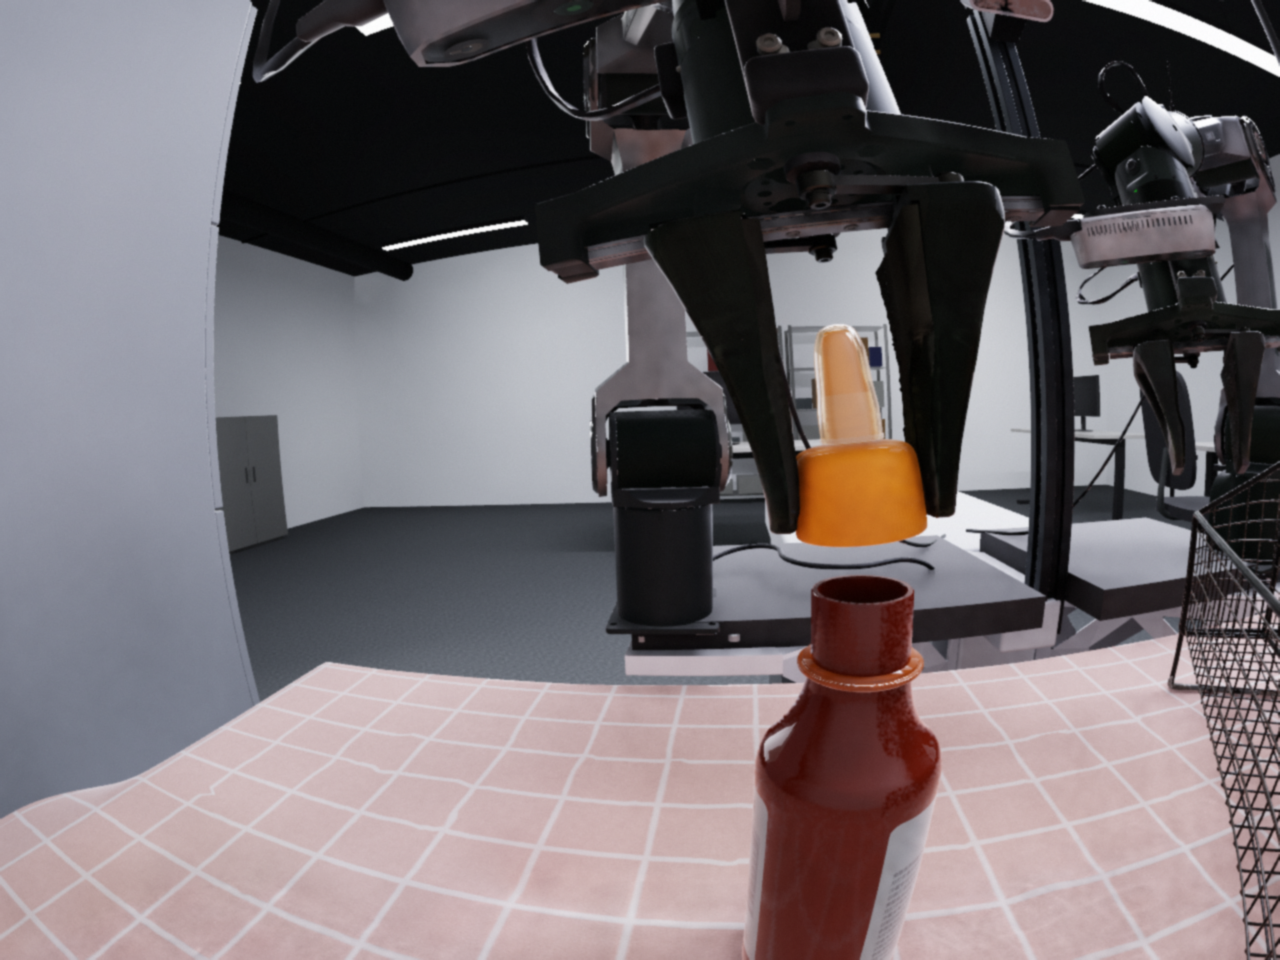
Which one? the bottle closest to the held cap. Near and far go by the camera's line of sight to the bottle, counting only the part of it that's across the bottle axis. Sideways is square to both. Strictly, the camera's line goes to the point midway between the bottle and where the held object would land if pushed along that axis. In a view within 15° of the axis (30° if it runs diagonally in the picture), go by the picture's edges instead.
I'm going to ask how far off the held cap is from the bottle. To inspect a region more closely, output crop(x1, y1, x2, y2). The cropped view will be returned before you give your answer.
crop(560, 250, 1060, 750)
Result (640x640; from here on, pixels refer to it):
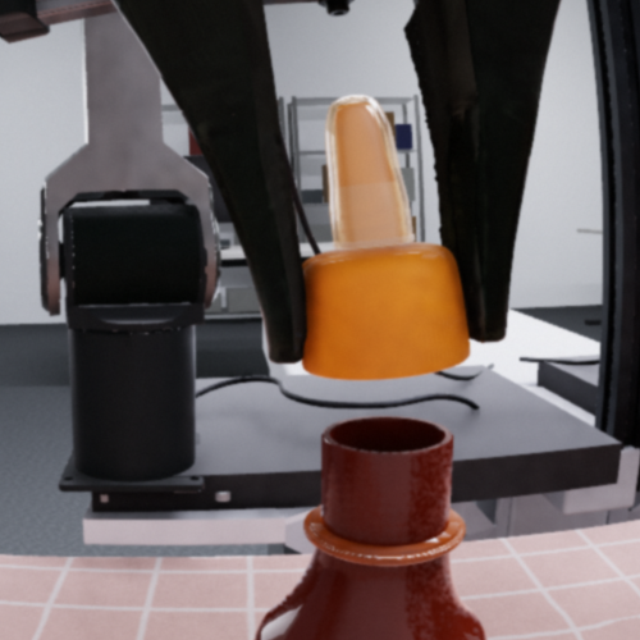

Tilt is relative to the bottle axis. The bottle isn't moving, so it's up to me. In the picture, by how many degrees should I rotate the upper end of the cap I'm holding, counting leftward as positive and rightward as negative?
-4.8°

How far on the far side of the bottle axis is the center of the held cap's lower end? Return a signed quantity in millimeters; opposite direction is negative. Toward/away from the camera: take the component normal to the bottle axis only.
5.3
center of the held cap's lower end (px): [386, 360]
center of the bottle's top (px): [387, 433]
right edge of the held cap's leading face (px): [470, 354]
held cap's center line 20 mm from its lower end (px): [377, 254]
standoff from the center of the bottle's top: 12.6 mm
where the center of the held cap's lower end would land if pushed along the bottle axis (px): [384, 425]
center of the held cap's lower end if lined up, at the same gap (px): [389, 366]
